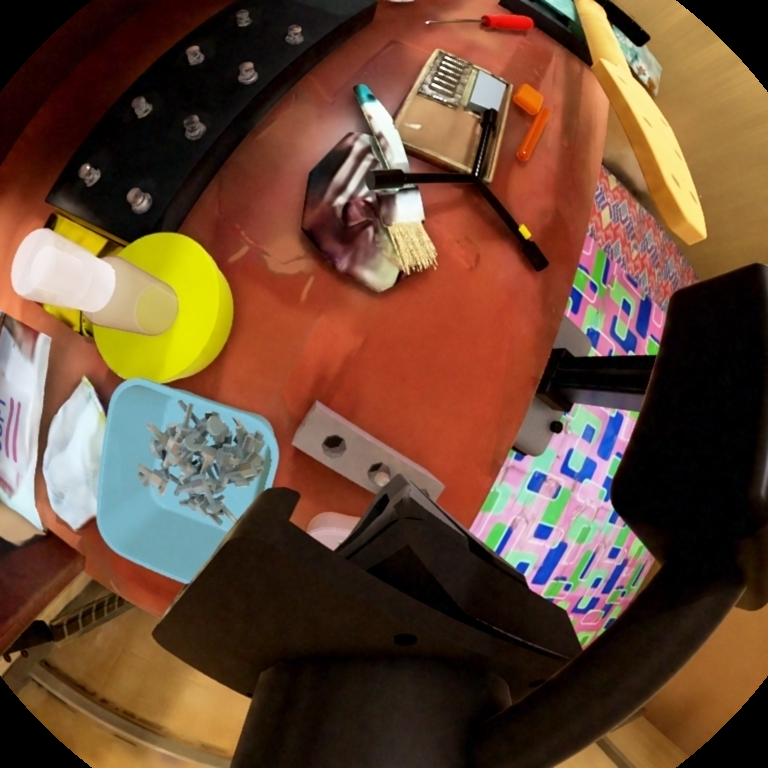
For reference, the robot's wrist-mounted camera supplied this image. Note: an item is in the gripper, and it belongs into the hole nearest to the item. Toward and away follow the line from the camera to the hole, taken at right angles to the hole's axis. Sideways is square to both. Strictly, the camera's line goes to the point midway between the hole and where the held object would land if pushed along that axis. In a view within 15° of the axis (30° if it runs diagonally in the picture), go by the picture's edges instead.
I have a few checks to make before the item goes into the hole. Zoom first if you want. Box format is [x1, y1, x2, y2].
[330, 430, 430, 530]
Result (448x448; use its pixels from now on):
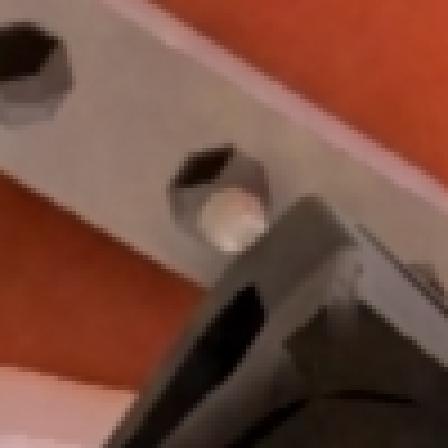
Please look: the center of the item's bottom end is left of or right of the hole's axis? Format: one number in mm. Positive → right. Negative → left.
-0.3
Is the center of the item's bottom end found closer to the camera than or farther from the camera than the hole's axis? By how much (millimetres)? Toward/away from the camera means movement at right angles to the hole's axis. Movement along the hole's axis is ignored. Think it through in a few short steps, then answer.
Leading end at (229, 217), hole at (219, 196)
Gap along the axis ≈ 14.6 mm
Pushed straight in, it lands at (208, 181)
Its miss has a component of 18.3 px closer to the camera
Scale that way ≈ 7.13 px/mm
Offset = 18.3 / 7.13 = 2.6 mm
Answer: 2.6 mm closer
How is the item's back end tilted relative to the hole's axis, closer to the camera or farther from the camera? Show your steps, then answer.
If it were straight, the item would be seen about 22° from end-on
It's seen about 17° from end-on
Its back end leans 22 - 17 = 5° closer to the camera, so its leading end points farther from the camera
Answer: closer
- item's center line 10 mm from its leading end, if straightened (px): (246, 245)
